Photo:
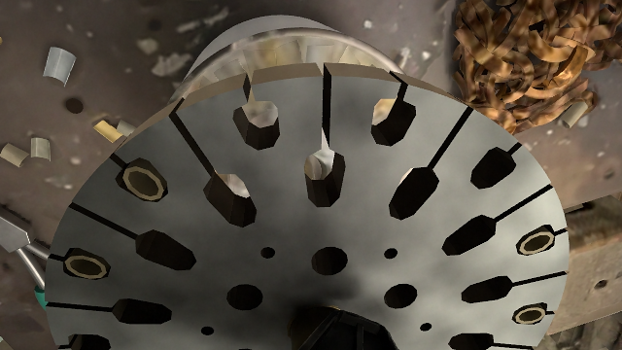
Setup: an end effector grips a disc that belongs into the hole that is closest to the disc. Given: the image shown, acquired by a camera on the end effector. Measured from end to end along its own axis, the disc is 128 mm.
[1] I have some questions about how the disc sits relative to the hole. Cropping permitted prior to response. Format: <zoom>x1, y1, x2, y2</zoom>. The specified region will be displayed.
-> <zoom>220, 80, 370, 230</zoom>
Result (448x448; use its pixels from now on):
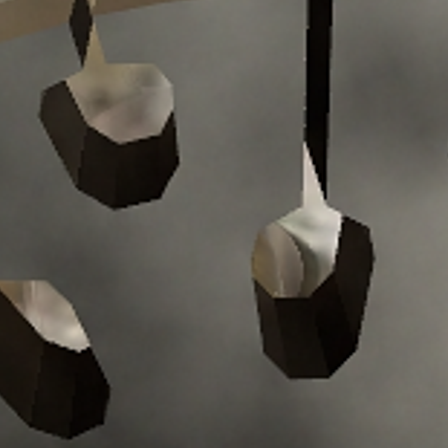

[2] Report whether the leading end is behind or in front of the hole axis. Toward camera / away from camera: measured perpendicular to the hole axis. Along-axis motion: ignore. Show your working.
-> Leading end at (234, 263), hole at (239, 285)
Gap along the axis ≈ 3.3 mm
Pushed straight in, it lands at (231, 255)
Its miss has a component of 31.5 px toward the viewer
Scale that way ≈ 5.61 px/mm
Offset = 31.5 / 5.61 = 5.6 mm
Answer: in front

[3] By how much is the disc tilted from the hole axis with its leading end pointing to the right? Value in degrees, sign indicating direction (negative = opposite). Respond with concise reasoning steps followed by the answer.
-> Leading end at (234, 263)
30 mm back along its center line: (248, 365)
If it were straight, that would be at (265, 360)
The difference has a component of 17.4 px to the left
At about 7.61 px/mm, that's 17.4 / 7.61 = 2.3 mm
Its back end leans asin(2.3 / 30) = 4° that way, so its leading end points to the right
Answer: 4
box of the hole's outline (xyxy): [160, 212, 315, 353]
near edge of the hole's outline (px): (217, 216)
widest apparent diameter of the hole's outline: 158 px
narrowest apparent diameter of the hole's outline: 139 px
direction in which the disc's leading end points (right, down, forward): [-0.09, -0.46, 0.88]
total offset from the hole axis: 5.6 mm
